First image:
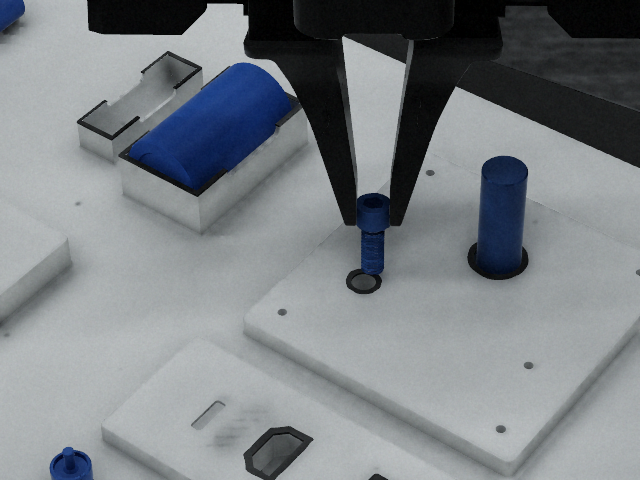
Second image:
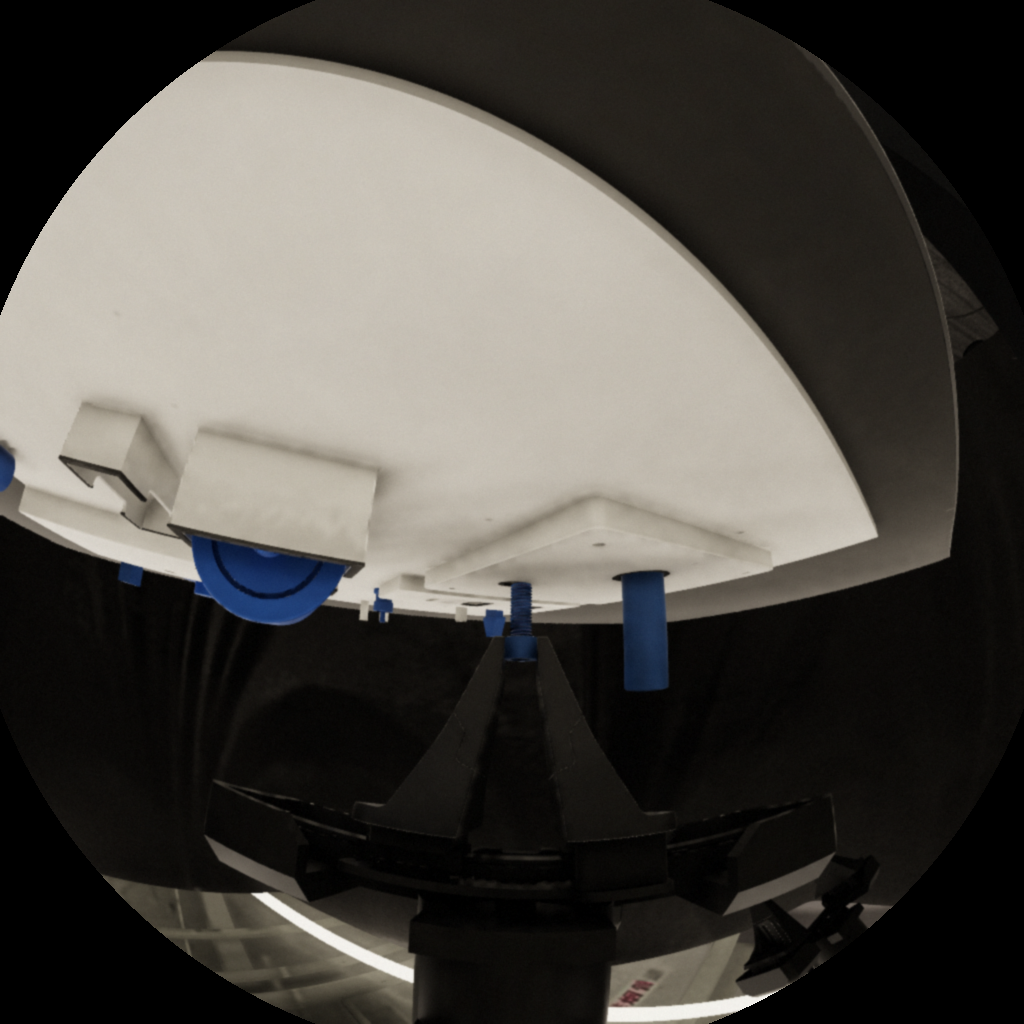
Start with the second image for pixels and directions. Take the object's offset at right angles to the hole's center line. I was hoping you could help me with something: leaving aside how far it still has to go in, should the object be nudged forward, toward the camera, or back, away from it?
back
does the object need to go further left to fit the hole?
yes
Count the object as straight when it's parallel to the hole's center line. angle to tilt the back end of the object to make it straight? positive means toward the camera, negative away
-8°
